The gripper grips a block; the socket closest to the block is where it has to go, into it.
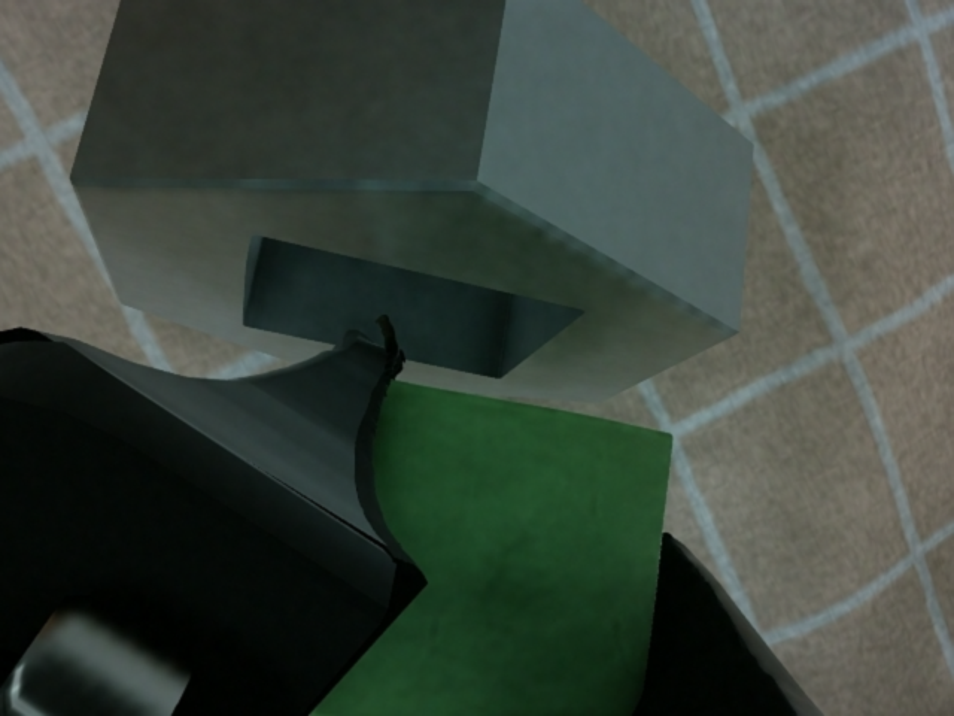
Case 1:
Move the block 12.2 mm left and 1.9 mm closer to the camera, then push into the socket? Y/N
No. Swing the block's rear end 5° closer to the camera, pivoting on its leading end. Twist it 3° counterclockwise, as seen from its rear end. Then make that move, and slide it straight in.

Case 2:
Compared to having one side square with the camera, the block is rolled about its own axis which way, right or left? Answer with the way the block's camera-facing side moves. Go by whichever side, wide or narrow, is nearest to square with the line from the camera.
right
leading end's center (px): [481, 411]
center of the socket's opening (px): [395, 318]
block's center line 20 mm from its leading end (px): [456, 578]
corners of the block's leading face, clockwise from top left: [321, 398], [367, 364], [677, 426], [561, 443]
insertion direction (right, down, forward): [0.15, -0.95, 0.27]
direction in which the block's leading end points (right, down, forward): [0.15, -0.97, 0.19]
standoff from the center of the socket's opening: 9.2 mm
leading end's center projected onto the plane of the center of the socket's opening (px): [492, 339]
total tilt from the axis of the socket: 5°
